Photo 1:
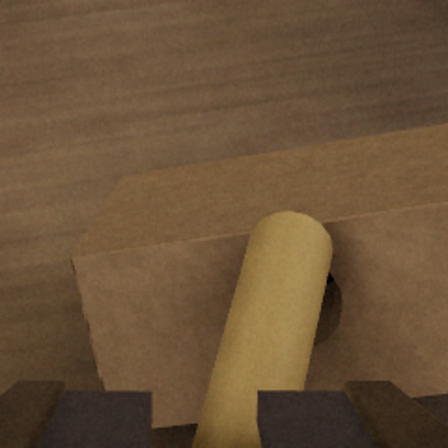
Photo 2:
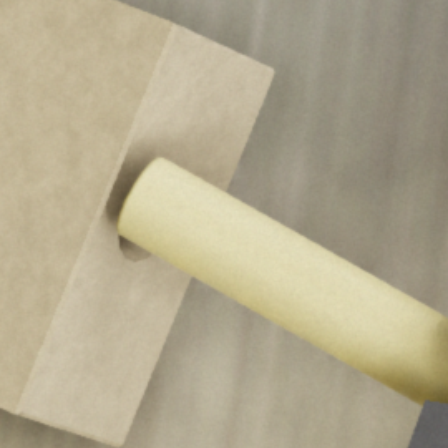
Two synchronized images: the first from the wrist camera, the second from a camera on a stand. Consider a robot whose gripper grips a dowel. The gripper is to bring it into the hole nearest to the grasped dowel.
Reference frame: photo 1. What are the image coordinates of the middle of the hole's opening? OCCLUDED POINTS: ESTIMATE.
(294, 305)
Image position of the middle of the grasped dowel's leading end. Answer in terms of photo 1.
(291, 243)
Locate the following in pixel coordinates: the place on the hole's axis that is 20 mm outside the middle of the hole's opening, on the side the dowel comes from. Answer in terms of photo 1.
(278, 376)
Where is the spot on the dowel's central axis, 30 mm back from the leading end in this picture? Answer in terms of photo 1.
(244, 434)
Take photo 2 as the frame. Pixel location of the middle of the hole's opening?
(150, 211)
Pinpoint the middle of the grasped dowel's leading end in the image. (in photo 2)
(137, 194)
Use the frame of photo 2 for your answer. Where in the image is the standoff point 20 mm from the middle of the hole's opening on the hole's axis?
(302, 274)
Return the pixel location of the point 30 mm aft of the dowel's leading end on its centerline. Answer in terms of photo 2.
(383, 332)
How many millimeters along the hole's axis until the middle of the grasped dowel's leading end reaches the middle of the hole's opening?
2.6 mm
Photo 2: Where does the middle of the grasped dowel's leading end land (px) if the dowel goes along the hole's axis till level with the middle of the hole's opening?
(118, 186)
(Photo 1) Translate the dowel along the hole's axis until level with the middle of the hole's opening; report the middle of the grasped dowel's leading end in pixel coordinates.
(293, 236)
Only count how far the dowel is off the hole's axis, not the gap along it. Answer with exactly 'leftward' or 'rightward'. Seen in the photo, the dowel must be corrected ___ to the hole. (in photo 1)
rightward
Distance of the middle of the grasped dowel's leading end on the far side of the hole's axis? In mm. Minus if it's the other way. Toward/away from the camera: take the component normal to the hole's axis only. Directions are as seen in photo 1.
-7.9
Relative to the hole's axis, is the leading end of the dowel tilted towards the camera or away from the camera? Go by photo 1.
towards
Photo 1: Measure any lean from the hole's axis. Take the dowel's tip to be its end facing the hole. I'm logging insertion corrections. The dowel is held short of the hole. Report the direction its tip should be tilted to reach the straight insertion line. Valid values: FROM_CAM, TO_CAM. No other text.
FROM_CAM
